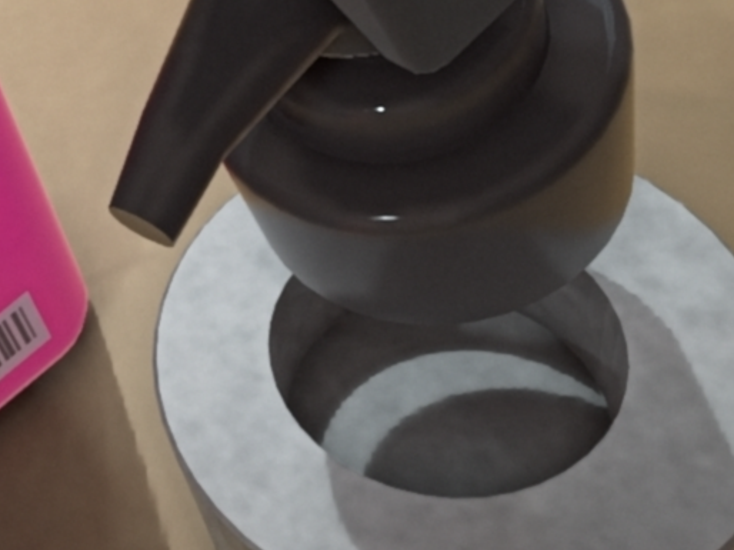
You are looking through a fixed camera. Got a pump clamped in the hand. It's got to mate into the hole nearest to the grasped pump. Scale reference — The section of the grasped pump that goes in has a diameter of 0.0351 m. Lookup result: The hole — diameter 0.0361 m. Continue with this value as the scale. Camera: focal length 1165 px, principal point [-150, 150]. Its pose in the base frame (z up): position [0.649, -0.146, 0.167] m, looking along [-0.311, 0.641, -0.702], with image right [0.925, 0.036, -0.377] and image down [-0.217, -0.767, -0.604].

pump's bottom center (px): [427, 162]
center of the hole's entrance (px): [436, 343]
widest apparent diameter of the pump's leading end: 385 px
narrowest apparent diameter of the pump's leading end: 305 px
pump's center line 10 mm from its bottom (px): [413, 114]
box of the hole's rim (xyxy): [268, 212, 628, 498]
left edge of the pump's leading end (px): [250, 176]
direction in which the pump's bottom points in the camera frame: [0.50, 0.47, 0.73]
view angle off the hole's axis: 29 deg
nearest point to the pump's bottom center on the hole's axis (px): [431, 224]
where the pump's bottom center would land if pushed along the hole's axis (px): [433, 285]
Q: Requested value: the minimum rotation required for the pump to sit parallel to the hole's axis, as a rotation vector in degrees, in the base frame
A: [-7, 7, 0]
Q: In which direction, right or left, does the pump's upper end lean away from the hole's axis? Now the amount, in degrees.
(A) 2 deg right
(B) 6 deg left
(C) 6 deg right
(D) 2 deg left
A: B
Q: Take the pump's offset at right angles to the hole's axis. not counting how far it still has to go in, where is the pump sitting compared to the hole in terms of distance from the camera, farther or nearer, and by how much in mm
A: farther, 7.6 mm
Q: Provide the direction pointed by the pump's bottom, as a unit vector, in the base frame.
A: [0.13, 0.13, -0.98]
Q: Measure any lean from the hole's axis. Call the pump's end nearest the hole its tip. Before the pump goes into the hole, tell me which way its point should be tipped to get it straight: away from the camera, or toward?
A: Toward
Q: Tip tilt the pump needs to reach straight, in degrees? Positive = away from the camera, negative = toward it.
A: -9°
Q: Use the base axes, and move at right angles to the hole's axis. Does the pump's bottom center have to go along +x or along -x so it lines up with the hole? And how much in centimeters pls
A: 0.16 cm -x
